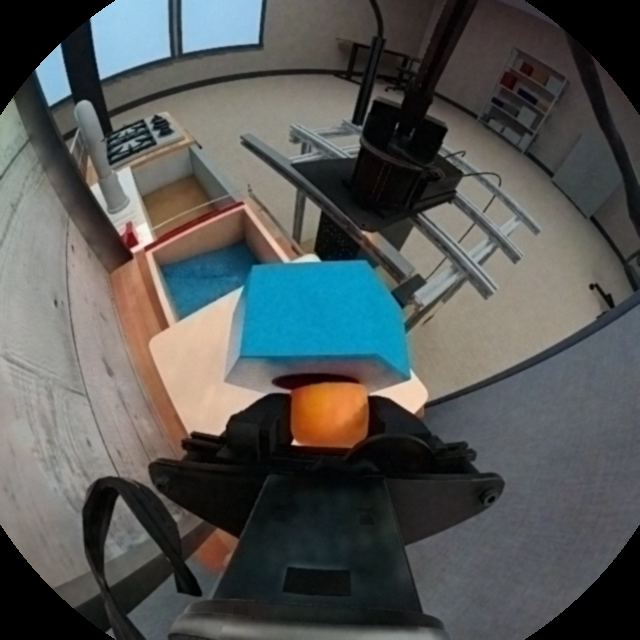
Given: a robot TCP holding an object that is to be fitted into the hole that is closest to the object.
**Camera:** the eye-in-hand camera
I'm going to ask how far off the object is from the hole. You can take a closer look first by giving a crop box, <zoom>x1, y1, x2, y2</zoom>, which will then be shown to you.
<zoom>260, 320, 420, 480</zoom>
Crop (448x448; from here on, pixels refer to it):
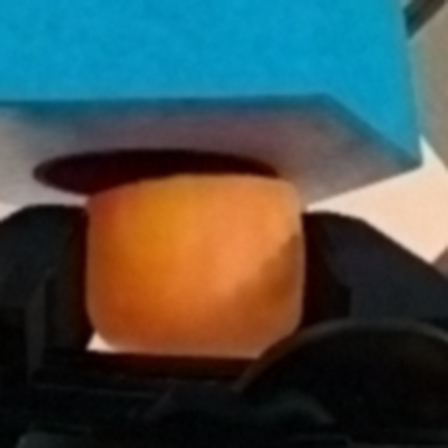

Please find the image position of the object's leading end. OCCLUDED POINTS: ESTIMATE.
(189, 190)

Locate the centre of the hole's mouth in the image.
(154, 179)

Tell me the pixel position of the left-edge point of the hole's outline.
(44, 178)

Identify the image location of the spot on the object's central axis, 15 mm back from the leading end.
(196, 278)

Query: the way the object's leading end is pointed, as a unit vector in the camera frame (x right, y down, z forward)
[-0.06, -0.89, 0.44]

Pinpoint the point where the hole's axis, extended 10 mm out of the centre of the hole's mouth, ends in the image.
(154, 238)

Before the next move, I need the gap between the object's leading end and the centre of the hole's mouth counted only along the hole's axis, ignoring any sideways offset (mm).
1.5

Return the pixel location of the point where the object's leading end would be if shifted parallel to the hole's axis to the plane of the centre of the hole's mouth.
(189, 181)

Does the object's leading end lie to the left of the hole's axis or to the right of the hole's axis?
right

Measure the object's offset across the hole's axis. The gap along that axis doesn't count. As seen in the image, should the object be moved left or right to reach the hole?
Left

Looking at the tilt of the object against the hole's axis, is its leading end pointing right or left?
left
